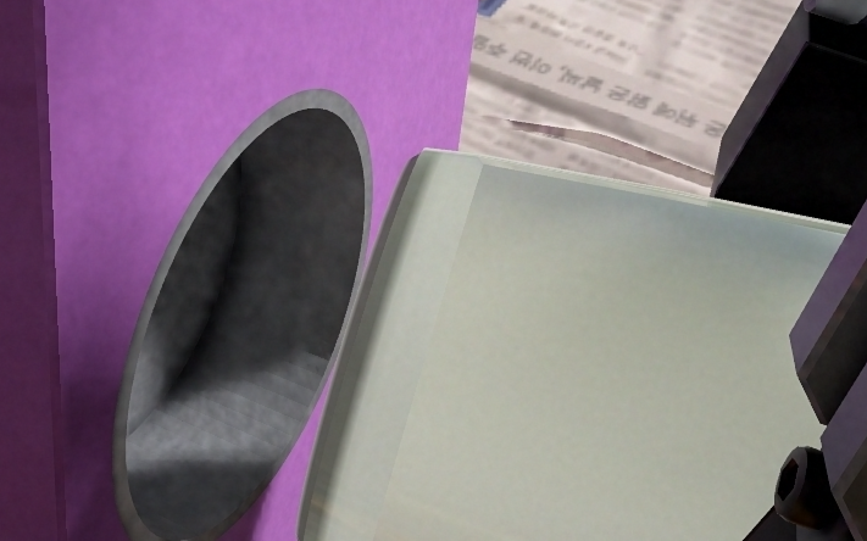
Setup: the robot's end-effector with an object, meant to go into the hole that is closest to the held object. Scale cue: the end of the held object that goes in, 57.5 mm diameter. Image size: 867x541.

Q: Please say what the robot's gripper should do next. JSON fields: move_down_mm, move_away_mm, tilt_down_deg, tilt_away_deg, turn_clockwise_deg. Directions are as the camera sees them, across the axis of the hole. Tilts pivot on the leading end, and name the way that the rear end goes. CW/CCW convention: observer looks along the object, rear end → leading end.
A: {"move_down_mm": 2.1, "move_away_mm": 3.0, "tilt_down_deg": 4, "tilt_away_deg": -15, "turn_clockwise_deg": 0}
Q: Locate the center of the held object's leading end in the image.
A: (357, 345)
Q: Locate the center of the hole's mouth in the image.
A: (261, 324)
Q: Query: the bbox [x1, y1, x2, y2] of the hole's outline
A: [125, 108, 364, 539]
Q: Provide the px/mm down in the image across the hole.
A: 7.5
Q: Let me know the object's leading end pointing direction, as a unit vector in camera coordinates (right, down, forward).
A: [-0.94, -0.27, 0.18]
